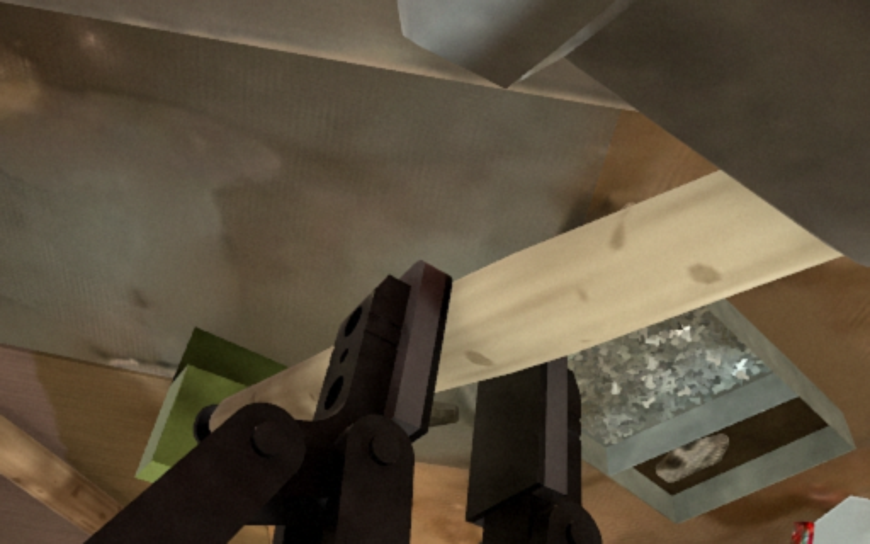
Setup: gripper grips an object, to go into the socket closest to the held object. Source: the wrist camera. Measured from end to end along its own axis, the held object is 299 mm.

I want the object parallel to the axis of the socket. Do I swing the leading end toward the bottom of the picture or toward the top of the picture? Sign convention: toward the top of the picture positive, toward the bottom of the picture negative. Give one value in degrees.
-6.6

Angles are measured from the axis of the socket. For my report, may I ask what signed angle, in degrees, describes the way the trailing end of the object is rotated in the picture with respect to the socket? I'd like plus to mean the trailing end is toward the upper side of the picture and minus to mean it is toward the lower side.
-6.6°

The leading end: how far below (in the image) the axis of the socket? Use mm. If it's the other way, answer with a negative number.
+1
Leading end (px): (228, 425)
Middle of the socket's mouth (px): (223, 430)
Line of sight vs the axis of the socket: 18.7°
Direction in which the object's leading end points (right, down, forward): [-0.47, 0.26, 0.84]
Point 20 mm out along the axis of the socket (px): (236, 419)
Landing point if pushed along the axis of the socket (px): (219, 432)
